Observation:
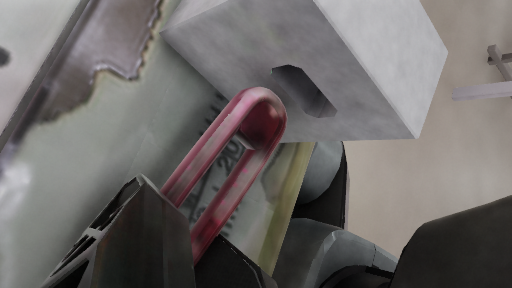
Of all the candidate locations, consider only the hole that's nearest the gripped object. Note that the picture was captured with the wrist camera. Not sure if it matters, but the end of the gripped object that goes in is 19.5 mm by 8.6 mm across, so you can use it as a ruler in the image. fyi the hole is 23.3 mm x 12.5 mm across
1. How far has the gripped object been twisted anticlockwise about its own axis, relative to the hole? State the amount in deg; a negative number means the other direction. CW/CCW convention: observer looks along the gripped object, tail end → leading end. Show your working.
Across its leading end, its midline runs from (262,84) to (284,110)
Matched to the hole, that would run from (262,84) to (284,110)
So it's rolled about 0°
=> 0
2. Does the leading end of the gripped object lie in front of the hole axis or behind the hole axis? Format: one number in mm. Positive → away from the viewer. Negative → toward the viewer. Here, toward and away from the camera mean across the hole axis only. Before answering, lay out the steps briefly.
Leading end at (273,97), hole at (304,93)
Gap along the axis ≈ 4.0 mm
Pushed straight in, it lands at (279,87)
Its miss has a component of 6.0 px away from the viewer
Scale that way ≈ 1.77 px/mm
Offset = 6.0 / 1.77 = 3.4 mm
=> 3.4
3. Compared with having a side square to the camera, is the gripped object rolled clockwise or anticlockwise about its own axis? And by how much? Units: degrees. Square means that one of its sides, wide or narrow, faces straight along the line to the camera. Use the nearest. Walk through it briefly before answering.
Across its leading end, its midline runs from (262,84) to (284,110)
Square to the camera, that would run from (258,86) to (289,108)
So it's rolled about 30° clockwise
=> clockwise, 30 degrees
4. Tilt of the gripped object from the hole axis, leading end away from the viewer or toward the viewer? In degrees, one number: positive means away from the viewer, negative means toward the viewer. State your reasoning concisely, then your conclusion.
Leading end at (273,97)
30 mm back along its center line: (214,178)
If it were straight, that would be at (227,184)
The difference has a component of 2.0 px away from the viewer
At about 1.03 px/mm, that's 2.0 / 1.03 = 1.9 mm
Its tail end leans asin(1.9 / 30) = 4° that way, so its leading end points toward the viewer
=> -4
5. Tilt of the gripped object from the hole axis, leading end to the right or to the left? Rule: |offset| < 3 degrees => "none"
right
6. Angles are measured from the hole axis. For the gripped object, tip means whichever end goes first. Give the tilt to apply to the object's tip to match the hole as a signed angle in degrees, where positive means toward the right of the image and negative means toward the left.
-7°
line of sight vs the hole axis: 58 degrees
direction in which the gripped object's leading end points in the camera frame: [0.55, -0.77, 0.32]
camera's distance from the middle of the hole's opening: 12.4 cm
